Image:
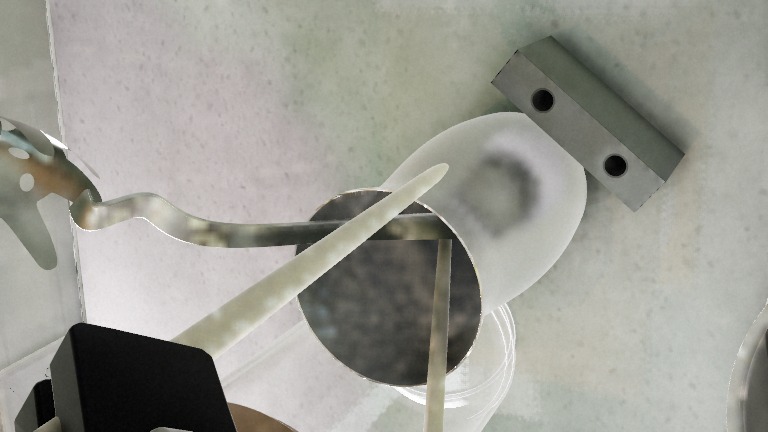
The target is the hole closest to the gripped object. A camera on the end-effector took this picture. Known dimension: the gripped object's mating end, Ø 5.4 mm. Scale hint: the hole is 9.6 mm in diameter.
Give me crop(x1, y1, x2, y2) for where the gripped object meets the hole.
crop(390, 40, 640, 290)
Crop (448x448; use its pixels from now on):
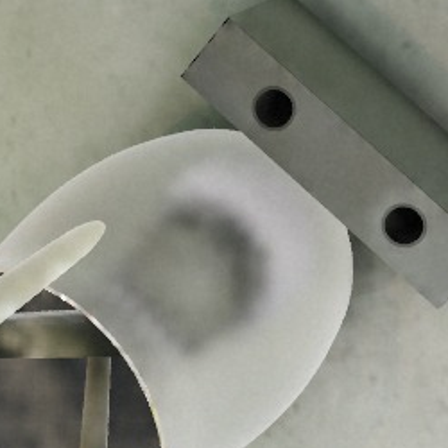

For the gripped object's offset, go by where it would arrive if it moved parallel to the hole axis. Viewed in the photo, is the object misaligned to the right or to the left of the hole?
Left

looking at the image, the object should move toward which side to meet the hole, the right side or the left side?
the right side

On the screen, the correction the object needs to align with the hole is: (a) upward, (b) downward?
(a) upward

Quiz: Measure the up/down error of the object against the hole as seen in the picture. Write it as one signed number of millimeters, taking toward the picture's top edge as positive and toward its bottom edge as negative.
-3 mm

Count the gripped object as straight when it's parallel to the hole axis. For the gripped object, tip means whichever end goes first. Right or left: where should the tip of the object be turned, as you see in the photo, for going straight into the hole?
right

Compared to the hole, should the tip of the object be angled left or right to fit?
Right.

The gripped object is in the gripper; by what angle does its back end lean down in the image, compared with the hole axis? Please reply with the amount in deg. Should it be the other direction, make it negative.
-6

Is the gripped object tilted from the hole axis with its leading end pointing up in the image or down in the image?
down

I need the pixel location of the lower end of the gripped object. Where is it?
(99, 226)

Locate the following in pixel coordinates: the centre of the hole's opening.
(273, 108)

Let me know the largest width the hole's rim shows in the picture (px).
39 px

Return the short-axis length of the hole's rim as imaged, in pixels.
37 px

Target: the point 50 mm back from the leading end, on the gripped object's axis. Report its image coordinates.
(35, 273)

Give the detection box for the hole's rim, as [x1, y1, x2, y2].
[255, 89, 292, 127]

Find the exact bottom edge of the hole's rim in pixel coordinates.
(272, 127)

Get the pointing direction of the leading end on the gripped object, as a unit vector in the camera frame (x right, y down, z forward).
[0.28, -0.21, 0.94]

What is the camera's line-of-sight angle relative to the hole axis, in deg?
19°

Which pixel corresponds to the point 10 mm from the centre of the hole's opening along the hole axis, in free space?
(262, 115)

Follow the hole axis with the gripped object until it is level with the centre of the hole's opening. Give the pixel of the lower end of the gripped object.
(267, 121)
